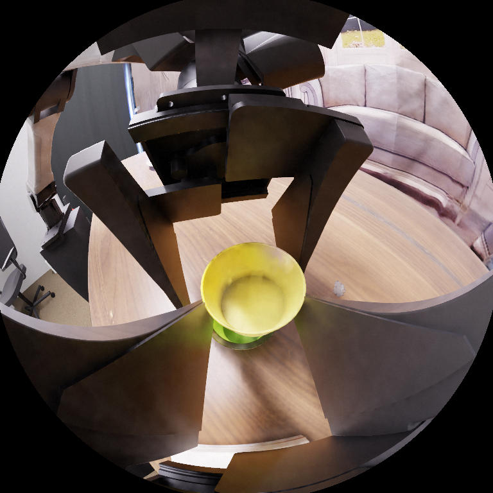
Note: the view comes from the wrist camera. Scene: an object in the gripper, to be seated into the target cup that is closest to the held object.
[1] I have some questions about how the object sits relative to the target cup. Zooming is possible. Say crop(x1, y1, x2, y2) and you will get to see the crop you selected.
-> crop(160, 240, 320, 400)
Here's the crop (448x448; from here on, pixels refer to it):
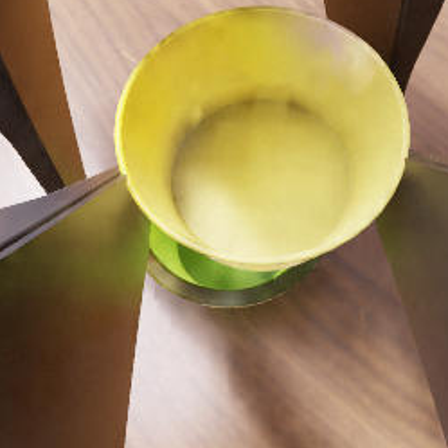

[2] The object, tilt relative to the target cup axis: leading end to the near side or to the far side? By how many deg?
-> 3 degrees to the far side

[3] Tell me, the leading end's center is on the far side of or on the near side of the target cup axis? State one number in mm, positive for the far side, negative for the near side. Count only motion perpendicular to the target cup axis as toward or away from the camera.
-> -3.5
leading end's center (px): (261, 178)
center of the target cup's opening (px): (228, 202)
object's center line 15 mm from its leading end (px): (261, 148)
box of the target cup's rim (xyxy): [139, 127, 318, 289]
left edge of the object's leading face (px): (164, 180)
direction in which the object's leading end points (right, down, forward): [0.02, 0.66, 0.75]
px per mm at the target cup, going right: 3.8
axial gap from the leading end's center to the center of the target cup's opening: 22.3 mm
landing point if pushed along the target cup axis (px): (259, 214)
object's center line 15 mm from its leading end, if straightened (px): (262, 145)
